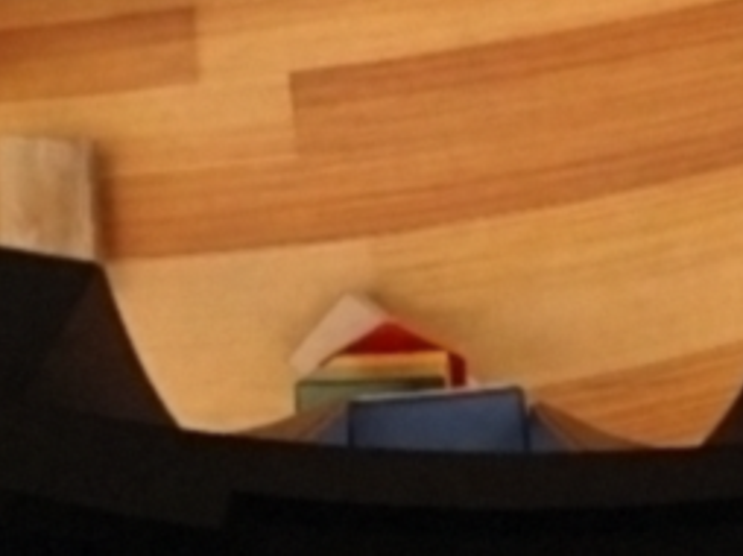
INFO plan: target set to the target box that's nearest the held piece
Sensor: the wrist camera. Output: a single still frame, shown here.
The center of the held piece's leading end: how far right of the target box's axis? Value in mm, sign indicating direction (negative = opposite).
13.0
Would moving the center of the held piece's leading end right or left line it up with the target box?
Left
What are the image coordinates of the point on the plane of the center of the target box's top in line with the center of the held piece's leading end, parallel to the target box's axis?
(441, 460)
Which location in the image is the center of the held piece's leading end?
(441, 467)
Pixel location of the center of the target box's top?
(372, 449)
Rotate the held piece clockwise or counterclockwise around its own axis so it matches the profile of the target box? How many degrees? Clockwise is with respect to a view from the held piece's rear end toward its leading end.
Clockwise, 1.9 deg
